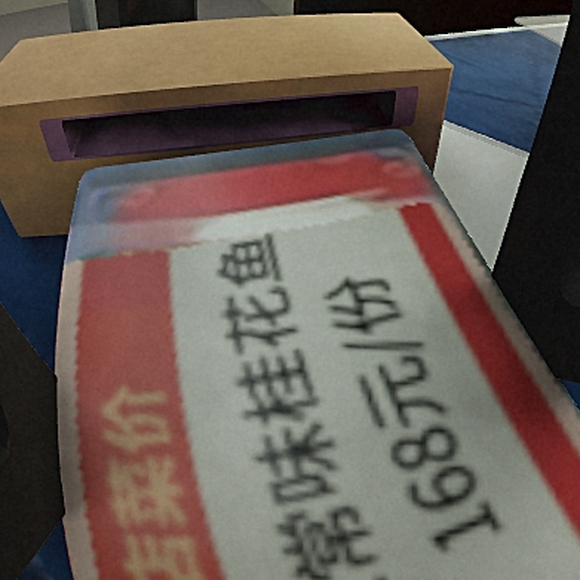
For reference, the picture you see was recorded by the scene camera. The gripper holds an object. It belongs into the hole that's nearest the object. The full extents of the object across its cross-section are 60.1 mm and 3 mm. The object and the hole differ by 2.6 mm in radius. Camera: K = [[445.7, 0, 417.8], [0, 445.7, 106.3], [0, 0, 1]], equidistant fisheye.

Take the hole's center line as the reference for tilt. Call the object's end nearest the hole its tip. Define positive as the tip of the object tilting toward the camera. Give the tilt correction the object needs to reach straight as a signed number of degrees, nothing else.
-4

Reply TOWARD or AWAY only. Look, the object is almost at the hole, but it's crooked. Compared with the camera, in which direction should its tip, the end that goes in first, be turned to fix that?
AWAY

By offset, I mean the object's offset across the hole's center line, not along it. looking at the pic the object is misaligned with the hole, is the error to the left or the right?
to the right

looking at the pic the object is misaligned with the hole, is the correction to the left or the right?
to the left

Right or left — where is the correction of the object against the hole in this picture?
Left

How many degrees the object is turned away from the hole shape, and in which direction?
2° counterclockwise

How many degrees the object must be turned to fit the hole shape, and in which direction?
2° clockwise

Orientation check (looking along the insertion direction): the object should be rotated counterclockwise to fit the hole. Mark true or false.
False

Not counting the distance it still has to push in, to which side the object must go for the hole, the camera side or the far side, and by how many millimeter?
To the camera side, 2.1 mm.

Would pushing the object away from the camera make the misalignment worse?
Yes

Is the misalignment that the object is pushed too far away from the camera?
Yes
